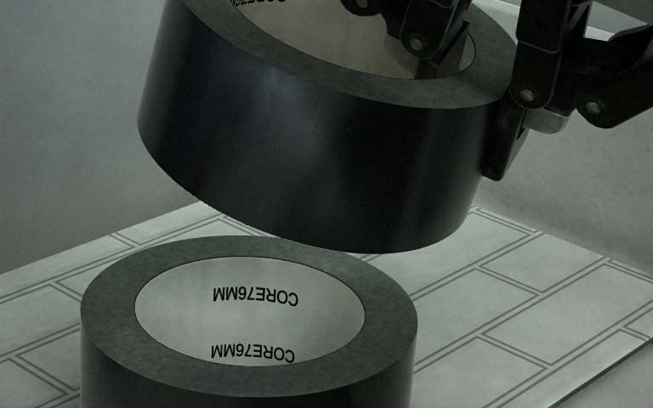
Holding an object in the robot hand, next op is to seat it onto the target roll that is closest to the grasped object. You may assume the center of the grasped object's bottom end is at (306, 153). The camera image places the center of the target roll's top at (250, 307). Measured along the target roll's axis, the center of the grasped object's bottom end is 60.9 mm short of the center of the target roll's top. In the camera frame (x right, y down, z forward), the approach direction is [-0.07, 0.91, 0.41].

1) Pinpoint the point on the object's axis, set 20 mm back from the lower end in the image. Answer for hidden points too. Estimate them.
(324, 98)
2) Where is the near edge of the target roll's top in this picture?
(242, 396)
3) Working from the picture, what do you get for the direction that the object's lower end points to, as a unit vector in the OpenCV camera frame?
[-0.28, 0.83, 0.49]
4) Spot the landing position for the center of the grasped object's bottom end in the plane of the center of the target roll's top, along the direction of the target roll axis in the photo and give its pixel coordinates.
(295, 323)
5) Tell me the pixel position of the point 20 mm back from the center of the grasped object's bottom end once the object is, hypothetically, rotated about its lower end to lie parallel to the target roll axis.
(310, 93)
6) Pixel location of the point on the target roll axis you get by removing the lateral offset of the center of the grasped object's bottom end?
(258, 139)
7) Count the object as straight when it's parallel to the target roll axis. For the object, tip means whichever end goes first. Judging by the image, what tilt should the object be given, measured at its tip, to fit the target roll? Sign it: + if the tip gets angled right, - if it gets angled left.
12°
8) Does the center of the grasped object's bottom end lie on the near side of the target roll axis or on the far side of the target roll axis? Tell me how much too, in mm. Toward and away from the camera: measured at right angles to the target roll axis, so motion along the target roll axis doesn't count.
10 mm to the near side
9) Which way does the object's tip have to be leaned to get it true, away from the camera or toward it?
Toward
